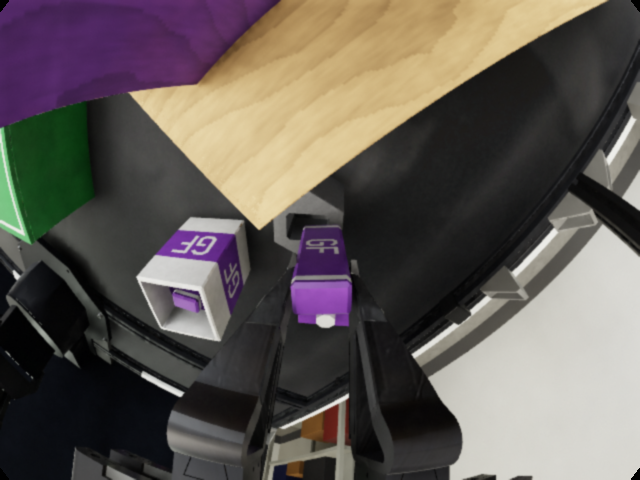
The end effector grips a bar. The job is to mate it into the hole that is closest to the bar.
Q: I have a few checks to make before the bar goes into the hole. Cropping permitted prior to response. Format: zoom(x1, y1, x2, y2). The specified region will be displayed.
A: zoom(250, 180, 430, 360)
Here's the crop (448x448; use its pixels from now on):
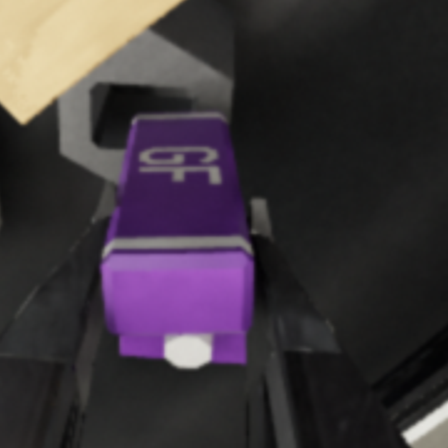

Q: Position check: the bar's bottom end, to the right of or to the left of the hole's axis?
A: right

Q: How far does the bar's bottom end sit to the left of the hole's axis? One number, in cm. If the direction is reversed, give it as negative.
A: -0.89

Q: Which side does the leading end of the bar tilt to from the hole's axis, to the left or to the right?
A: left

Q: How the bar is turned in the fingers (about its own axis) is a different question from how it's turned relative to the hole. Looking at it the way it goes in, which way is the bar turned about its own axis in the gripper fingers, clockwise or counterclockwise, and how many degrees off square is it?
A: 7° counterclockwise

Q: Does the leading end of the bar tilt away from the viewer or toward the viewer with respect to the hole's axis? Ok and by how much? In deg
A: away, 12°

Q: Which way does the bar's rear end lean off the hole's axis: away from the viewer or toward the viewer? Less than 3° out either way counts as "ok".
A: toward
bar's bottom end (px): (180, 138)
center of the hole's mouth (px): (143, 119)
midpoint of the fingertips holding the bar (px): (178, 256)
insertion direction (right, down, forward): [0.07, -0.53, 0.85]
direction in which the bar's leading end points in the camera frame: [0.01, -0.35, 0.94]
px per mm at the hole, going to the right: 4.3
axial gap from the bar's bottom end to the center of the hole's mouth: 0.82 cm
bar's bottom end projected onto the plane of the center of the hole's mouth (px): (182, 119)
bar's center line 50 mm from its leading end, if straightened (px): (158, 300)
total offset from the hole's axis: 0.91 cm
